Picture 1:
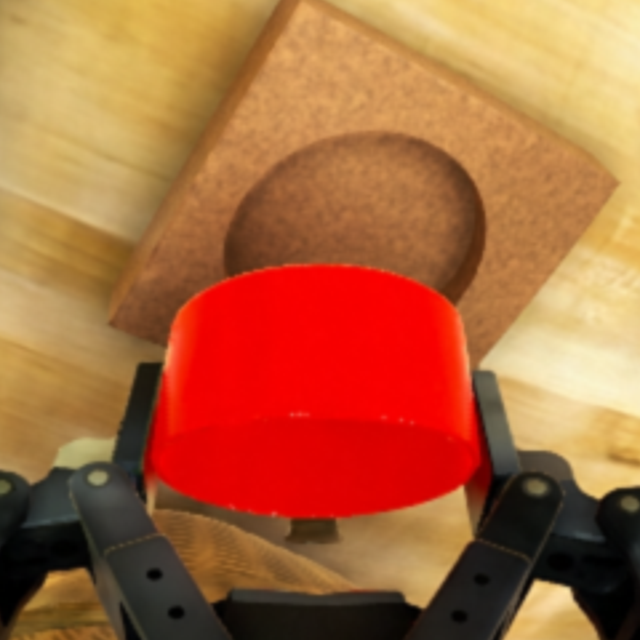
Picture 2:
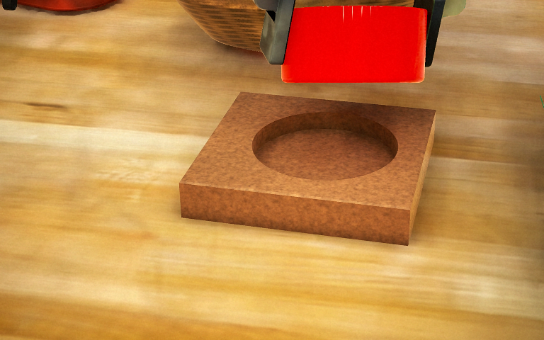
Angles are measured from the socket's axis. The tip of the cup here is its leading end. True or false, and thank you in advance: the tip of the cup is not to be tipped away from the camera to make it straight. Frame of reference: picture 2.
False

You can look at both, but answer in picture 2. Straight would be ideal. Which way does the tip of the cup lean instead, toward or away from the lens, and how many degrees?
Toward the lens, 24°

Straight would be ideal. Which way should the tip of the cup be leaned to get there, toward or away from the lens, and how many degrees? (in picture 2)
Away from the lens, 24°

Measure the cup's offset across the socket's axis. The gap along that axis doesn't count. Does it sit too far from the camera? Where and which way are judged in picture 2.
Yes.

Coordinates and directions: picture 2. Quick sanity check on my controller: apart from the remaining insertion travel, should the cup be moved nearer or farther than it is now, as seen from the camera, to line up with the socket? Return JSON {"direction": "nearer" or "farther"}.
{"direction": "nearer"}

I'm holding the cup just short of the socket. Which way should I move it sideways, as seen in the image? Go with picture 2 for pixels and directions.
Left.

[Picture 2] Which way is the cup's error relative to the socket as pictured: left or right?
Right

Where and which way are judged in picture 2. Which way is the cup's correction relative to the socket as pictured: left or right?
Left
